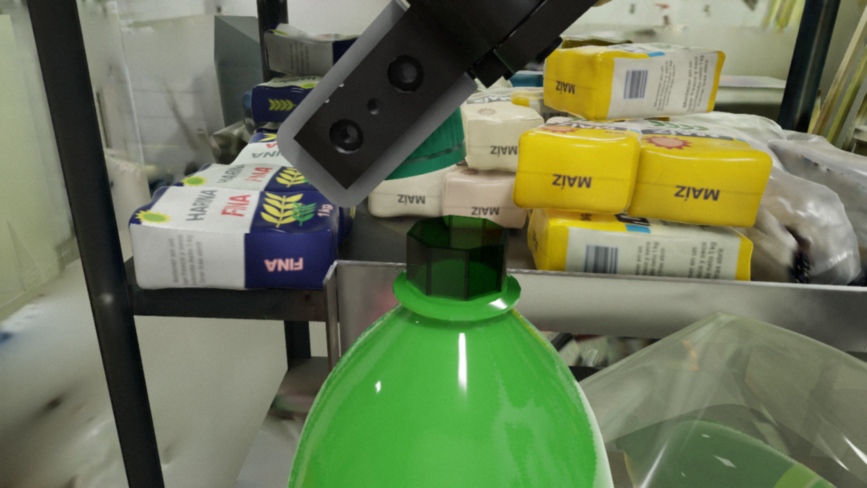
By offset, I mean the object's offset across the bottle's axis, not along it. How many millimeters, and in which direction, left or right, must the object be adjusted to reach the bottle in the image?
14.3 mm, right

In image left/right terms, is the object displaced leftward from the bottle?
Yes

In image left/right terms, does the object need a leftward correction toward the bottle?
No

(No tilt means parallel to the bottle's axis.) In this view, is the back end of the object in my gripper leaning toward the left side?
Yes

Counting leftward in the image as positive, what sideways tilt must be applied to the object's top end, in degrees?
-9°
